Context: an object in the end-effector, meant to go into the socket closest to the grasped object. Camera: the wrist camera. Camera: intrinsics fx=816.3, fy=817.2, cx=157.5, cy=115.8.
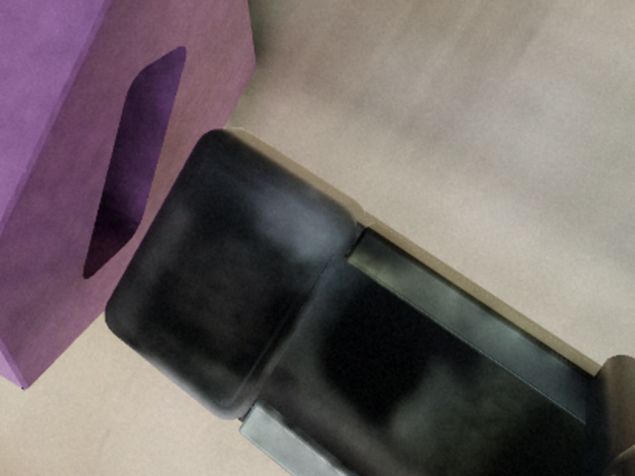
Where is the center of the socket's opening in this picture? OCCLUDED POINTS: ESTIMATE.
(134, 165)

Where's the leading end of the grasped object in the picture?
(165, 216)

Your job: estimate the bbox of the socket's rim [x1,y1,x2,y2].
[79, 38, 191, 288]

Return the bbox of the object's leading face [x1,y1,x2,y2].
[93, 122, 233, 313]

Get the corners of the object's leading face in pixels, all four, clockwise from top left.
(201, 124), (233, 122), (134, 294), (93, 313)

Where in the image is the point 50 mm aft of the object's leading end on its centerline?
(423, 403)

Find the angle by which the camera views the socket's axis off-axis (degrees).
71°

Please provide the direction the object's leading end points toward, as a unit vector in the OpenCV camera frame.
[-0.78, -0.52, 0.35]

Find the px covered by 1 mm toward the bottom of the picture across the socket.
5.6

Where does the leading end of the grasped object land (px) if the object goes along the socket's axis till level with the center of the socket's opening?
(119, 192)

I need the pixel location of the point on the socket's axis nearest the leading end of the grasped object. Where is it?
(180, 188)

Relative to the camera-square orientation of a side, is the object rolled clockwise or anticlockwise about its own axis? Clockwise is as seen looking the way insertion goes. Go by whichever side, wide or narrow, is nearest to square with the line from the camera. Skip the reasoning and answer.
anticlockwise

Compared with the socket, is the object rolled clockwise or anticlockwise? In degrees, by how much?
clockwise, 19°

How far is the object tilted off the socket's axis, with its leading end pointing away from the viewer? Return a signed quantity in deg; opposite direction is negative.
1

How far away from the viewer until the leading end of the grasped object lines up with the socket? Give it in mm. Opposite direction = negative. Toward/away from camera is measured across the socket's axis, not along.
0.8
